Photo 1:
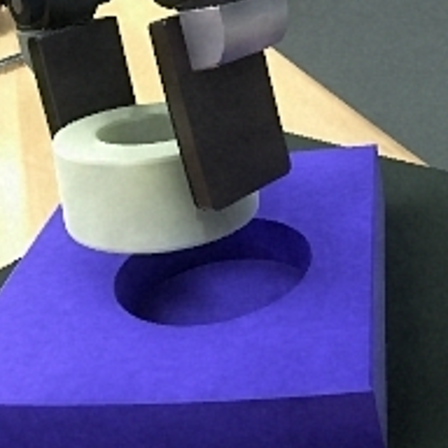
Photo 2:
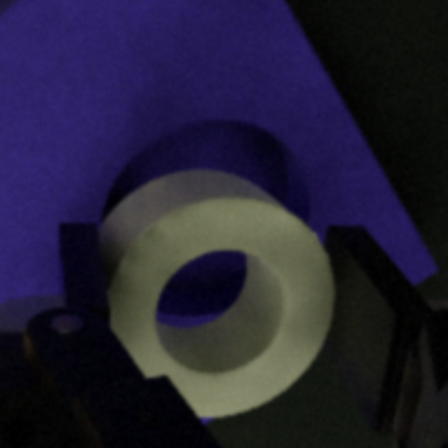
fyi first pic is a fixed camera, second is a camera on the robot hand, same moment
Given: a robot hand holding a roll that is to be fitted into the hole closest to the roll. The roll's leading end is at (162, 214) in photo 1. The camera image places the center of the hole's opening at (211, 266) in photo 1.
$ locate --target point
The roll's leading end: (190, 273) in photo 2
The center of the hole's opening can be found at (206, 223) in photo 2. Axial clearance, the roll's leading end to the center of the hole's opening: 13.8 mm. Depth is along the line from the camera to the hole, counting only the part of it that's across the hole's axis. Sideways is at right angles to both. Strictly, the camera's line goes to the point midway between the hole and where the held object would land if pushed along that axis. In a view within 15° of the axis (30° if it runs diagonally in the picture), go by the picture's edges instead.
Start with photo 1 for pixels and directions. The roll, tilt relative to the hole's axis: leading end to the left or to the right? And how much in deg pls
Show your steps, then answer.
Leading end at (162, 214)
20 mm back along its center line: (150, 126)
If it were straight, that would be at (142, 130)
The difference has a component of 8.2 px to the right
At about 4.62 px/mm, that's 8.2 / 4.62 = 1.8 mm
Its back end leans asin(1.8 / 20) = 5° that way, so its leading end points to the left
Final answer: Left, 5°
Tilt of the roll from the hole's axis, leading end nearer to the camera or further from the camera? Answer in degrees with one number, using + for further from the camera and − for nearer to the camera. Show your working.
If it were straight, the roll would be seen about 65° from end-on
It's seen about 69° from end-on
Its back end leans 69 - 65 = 4° further from the camera, so its leading end points nearer to the camera
Final answer: -4
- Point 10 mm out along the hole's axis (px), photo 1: (202, 227)
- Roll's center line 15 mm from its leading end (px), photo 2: (213, 303)
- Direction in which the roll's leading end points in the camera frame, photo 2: [-0.13, -0.36, 0.92]
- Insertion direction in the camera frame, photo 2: [-0.15, -0.46, 0.87]
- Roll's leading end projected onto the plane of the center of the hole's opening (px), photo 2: (171, 244)
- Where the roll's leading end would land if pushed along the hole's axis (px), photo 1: (176, 267)
